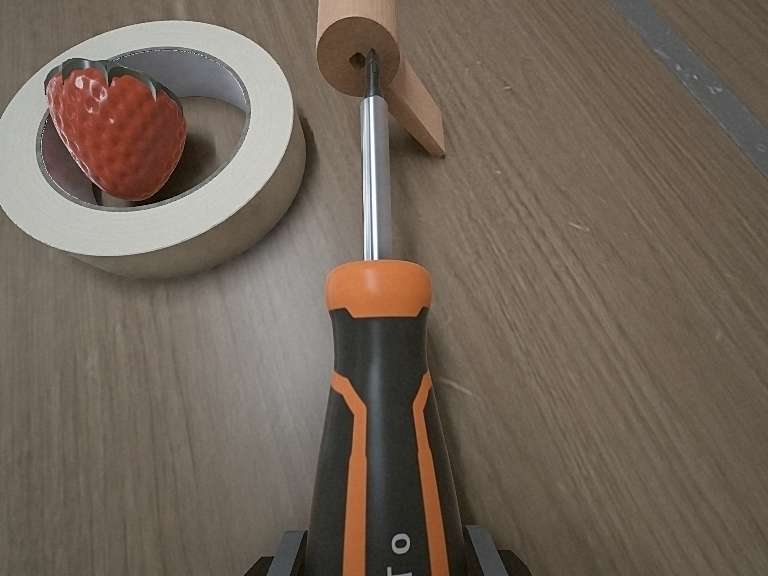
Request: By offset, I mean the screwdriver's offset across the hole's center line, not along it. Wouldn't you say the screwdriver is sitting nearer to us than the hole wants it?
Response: Yes
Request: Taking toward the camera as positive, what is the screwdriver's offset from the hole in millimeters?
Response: 4.8 mm
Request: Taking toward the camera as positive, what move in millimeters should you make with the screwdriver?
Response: -4.8 mm
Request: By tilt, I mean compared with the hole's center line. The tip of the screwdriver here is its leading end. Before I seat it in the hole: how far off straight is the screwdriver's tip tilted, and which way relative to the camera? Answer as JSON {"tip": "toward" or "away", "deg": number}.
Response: {"tip": "toward", "deg": 10}
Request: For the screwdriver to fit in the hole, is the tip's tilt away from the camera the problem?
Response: No
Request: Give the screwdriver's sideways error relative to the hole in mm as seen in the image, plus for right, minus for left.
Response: +4.6 mm
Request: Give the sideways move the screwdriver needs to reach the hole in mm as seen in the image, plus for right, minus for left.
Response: -4.6 mm
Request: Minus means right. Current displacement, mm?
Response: -4.6 mm
